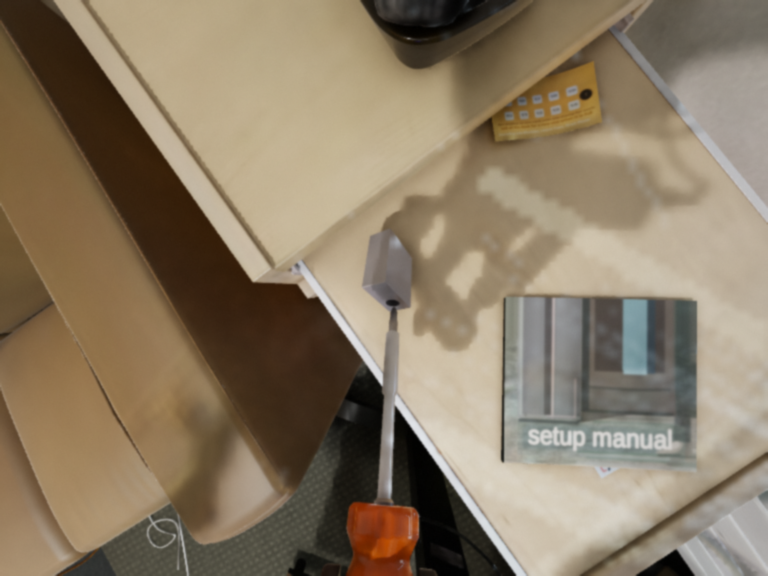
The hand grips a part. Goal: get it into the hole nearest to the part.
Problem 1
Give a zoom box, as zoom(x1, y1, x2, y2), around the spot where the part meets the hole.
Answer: zoom(350, 270, 450, 370)
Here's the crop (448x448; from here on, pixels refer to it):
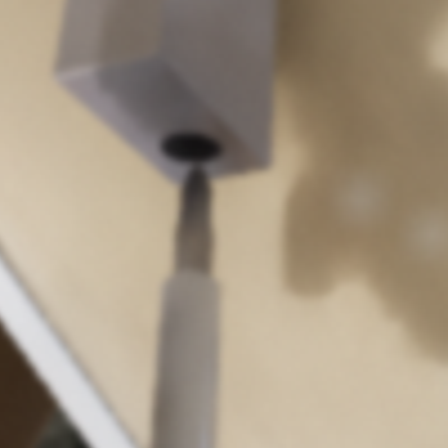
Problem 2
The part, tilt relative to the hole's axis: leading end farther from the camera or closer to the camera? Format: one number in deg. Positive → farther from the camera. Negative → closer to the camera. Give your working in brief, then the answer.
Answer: If it were straight, the part would be seen about 62° from end-on
It's seen about 53° from end-on
Its tail end leans 62 - 53 = 9° closer to the camera, so its leading end points farther from the camera
=> 9
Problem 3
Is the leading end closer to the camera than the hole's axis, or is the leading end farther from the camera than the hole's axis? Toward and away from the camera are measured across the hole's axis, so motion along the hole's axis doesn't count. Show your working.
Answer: Leading end at (197, 169), hole at (190, 148)
Gap along the axis ≈ 1.5 mm
Pushed straight in, it lands at (198, 161)
Its miss has a component of 12.6 px farther from the camera
Scale that way ≈ 2.95 px/mm
Offset = 12.6 / 2.95 = 4.3 mm
=> Farther
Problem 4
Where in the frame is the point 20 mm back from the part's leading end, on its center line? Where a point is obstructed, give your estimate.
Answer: (192, 276)
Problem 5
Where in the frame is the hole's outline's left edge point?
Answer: (160, 146)
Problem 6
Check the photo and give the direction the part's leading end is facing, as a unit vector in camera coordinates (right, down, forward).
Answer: [0.07, -0.74, 0.66]
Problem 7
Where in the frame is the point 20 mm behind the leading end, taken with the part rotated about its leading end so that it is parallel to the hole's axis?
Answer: (189, 286)
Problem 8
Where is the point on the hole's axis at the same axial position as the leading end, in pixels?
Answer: (190, 156)
